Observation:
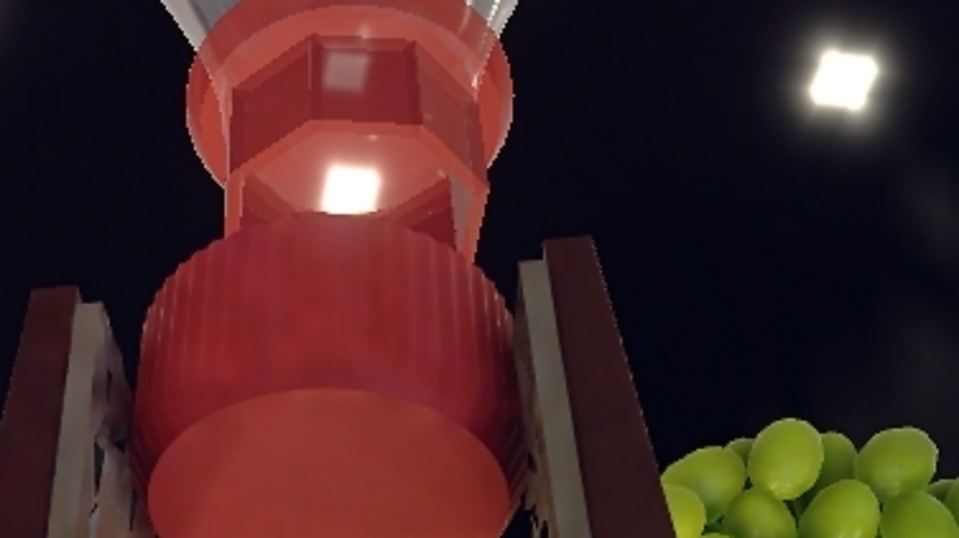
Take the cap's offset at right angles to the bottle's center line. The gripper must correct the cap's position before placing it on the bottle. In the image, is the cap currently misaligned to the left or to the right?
To the left

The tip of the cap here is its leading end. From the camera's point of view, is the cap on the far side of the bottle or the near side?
The near side
